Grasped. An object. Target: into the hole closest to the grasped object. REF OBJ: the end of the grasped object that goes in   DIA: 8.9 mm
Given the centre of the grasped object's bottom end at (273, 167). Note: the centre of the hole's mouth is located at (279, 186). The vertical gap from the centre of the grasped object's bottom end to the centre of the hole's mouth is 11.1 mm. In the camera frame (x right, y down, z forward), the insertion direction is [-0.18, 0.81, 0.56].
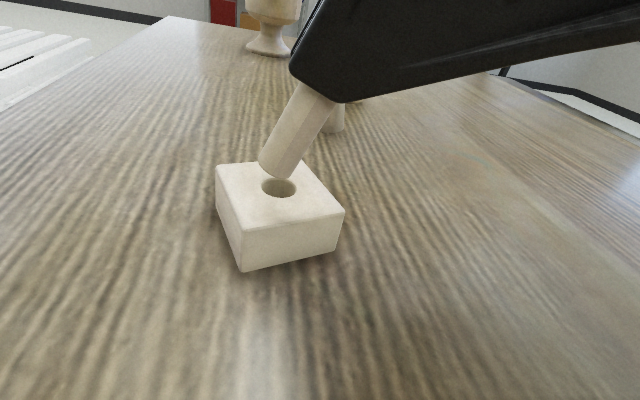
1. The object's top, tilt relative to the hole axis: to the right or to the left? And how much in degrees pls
22 degrees right
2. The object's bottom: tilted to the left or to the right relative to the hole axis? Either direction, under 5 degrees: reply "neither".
Left
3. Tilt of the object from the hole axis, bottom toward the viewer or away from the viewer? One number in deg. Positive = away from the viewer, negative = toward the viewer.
0
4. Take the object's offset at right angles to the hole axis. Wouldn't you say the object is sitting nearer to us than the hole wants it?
Yes
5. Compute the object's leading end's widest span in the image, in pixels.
37
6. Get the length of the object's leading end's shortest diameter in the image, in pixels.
17
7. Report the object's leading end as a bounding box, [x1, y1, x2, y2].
[256, 155, 289, 180]
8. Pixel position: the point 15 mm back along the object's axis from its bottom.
(305, 115)
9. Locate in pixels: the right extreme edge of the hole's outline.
(296, 188)
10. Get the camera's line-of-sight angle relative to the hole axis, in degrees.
57
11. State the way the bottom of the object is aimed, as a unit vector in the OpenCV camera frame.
[-0.53, 0.71, 0.47]
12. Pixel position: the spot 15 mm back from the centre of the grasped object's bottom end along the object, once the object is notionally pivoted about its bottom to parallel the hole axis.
(280, 107)
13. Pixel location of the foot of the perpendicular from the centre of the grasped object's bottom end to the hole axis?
(283, 151)
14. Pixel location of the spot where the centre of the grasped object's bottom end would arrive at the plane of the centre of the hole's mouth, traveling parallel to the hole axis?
(269, 204)
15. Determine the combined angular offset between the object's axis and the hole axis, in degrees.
22
